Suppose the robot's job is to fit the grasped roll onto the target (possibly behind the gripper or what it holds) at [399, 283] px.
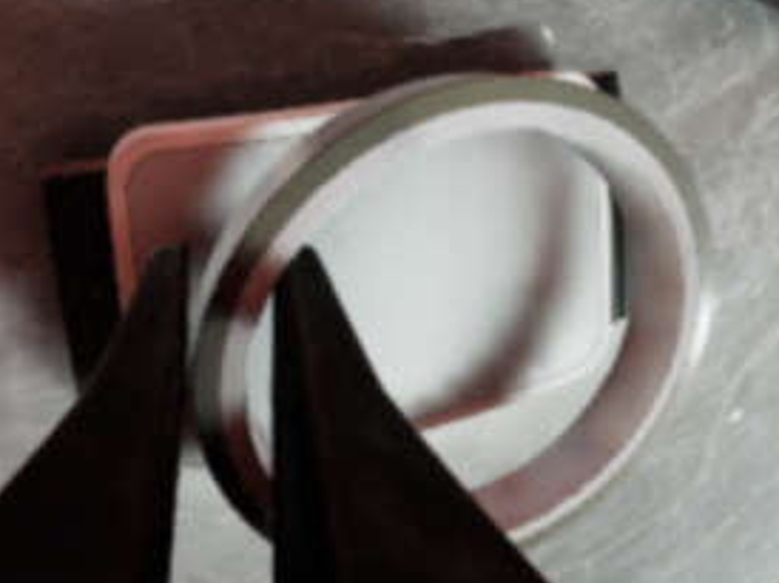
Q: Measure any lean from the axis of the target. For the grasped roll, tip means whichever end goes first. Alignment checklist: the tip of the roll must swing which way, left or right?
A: left
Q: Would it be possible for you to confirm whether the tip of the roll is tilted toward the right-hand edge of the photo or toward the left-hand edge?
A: It is tilted toward the right-hand edge.
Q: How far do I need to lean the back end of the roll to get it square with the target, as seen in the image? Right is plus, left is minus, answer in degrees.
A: 6°
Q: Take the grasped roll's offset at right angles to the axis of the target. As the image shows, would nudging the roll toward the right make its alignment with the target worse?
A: Yes
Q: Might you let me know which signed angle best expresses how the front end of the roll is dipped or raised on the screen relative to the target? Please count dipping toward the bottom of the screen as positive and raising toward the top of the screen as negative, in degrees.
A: -2°
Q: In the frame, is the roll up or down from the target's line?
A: It's down from the line in the frame.
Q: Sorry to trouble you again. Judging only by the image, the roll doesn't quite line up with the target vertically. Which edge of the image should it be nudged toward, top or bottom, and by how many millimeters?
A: Top, 6 mm
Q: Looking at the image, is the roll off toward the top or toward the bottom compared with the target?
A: It's off toward the bottom of the image.
